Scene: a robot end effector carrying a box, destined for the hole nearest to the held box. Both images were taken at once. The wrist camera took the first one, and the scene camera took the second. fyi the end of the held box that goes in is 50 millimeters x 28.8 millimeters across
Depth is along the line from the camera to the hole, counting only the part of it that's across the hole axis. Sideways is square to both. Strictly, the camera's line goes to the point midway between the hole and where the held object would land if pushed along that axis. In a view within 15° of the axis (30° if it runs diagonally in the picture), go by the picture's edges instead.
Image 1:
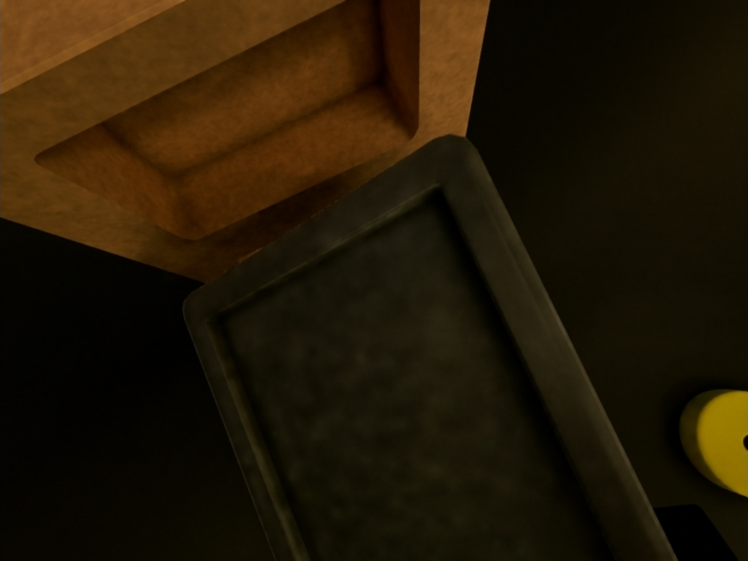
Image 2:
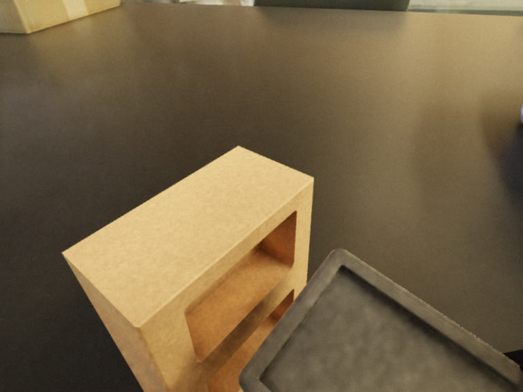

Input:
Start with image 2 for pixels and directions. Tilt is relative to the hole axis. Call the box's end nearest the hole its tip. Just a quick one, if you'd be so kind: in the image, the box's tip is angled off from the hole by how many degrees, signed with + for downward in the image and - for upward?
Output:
-4°
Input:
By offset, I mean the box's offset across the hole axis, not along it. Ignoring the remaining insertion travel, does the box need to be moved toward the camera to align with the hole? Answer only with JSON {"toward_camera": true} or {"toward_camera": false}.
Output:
{"toward_camera": true}
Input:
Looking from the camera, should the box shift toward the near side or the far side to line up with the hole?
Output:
Near side
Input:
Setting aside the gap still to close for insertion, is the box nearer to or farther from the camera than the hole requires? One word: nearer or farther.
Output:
farther
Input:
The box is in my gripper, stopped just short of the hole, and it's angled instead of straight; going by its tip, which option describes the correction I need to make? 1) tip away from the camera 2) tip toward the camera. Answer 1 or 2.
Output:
1
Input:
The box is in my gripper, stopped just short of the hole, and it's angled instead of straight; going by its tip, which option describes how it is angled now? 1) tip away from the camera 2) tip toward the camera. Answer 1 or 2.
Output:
2
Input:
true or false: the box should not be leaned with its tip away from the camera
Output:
false
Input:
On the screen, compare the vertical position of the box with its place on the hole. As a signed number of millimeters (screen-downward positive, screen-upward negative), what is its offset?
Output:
+1.3 mm
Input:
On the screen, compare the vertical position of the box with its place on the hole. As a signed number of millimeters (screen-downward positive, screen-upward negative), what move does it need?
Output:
-1.3 mm
